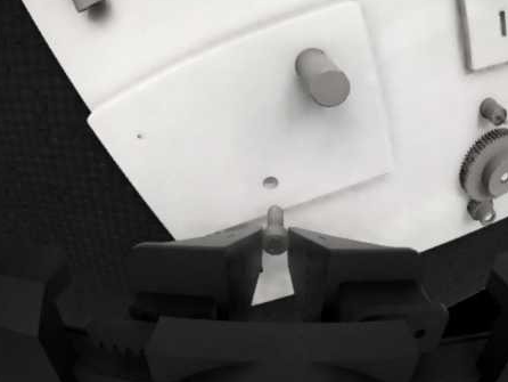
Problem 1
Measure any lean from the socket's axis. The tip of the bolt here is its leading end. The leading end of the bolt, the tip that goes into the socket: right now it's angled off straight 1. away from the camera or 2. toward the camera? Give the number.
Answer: 1
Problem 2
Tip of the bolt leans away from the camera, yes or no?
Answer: Yes
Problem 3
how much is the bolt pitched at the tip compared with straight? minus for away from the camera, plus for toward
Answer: -8°
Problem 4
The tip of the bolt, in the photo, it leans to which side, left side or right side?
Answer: right
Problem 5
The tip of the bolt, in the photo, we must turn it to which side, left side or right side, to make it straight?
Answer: left
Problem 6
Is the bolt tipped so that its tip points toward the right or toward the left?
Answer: Its tip points toward the right.
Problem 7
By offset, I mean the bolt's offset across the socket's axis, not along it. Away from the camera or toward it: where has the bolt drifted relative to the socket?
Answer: Away from it
